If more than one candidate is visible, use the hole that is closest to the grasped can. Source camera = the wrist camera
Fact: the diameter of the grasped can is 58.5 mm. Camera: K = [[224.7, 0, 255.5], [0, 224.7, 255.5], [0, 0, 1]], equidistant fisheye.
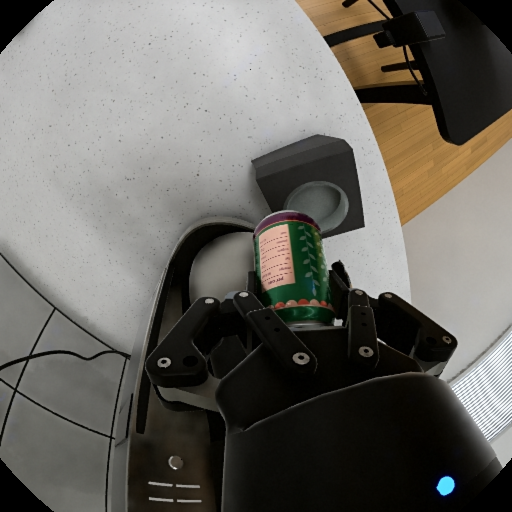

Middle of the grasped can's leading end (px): x=286, y=232
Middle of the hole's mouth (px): x=316, y=210
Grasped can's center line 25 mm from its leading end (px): x=289, y=255
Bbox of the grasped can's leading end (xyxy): [256, 209, 316, 250]
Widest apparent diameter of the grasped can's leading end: 60 px
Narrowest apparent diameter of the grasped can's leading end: 41 px
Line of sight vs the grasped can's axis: 47.2 degrees
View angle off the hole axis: 38.5 degrees
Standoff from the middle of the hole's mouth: 36.6 mm
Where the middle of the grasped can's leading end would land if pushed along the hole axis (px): x=283, y=207
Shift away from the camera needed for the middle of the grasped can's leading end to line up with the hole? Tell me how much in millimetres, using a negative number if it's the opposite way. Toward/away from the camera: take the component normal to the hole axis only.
12.0
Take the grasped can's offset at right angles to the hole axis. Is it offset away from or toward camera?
Toward
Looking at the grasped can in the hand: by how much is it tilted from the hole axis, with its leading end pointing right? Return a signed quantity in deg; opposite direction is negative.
0.0
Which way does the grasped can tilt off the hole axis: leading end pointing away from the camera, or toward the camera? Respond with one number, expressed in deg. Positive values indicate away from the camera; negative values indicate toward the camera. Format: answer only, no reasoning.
-4.8
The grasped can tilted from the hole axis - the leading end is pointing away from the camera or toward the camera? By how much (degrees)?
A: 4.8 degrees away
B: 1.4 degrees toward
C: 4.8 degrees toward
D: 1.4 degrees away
C
